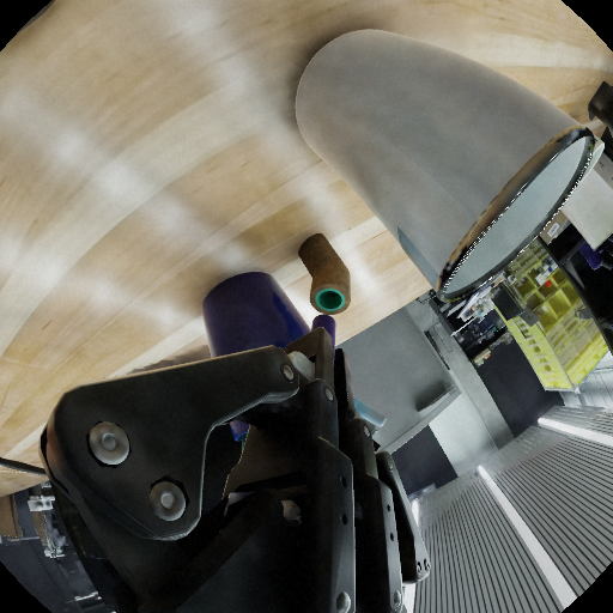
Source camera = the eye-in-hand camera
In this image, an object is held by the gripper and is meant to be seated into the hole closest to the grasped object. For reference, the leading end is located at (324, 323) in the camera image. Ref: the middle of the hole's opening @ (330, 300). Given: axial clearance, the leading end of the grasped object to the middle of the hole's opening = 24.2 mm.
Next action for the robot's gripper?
Swing the object's tail end 10° farther from the camera, pivoting on its leading end. Move the object 2.2 mm right and 4.8 mm farther from the camera. Then slide it straight in.

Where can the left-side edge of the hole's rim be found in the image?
(318, 299)

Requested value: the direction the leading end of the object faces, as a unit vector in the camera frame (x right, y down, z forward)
[0.11, -0.54, 0.83]

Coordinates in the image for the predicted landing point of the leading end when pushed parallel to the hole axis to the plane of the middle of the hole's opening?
(326, 293)
